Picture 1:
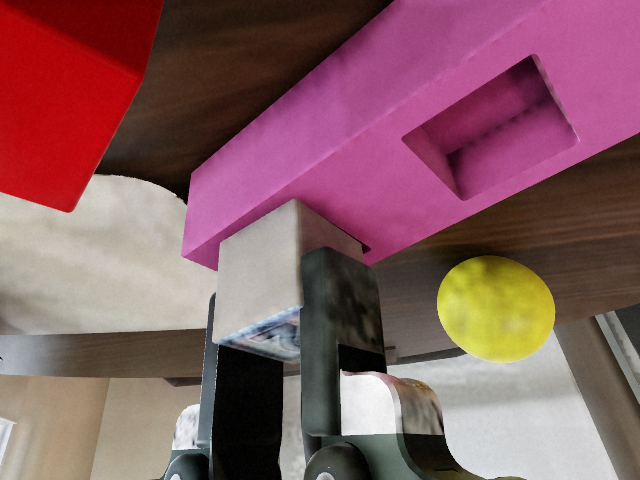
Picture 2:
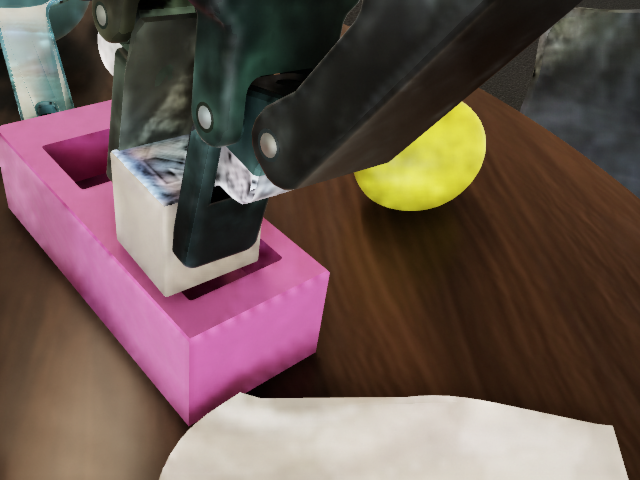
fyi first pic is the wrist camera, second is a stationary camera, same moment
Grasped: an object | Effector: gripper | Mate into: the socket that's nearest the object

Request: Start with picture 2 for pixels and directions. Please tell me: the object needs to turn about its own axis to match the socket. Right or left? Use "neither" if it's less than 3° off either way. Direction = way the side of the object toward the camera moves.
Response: neither

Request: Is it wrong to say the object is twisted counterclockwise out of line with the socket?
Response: Yes

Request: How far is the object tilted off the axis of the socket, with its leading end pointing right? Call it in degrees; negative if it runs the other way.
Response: -1

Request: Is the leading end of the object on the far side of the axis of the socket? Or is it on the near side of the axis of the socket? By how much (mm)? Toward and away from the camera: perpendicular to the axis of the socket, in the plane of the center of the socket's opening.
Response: 1.6 mm to the near side

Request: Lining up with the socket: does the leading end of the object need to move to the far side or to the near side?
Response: far side

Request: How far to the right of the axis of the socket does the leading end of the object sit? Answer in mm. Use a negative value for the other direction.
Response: -5.5

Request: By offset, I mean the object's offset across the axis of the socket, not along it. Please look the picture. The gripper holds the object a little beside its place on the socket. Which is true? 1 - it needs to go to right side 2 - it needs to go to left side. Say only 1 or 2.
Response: 1

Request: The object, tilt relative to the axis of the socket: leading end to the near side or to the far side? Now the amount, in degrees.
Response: 0°
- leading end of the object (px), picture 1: (292, 242)
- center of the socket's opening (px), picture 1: (301, 250)
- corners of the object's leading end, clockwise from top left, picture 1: (218, 241), (293, 195), (362, 242), (291, 277)
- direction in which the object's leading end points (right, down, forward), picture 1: [-0.08, -0.82, 0.56]
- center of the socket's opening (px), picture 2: (208, 249)
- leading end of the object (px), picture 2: (187, 250)
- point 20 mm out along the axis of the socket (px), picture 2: (210, 189)
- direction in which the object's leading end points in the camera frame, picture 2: [-0.14, 0.78, 0.61]
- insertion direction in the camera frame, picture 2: [-0.12, 0.78, 0.61]
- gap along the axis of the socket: 0.8 mm
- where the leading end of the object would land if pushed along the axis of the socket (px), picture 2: (187, 253)
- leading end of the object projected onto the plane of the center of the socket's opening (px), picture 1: (292, 239)
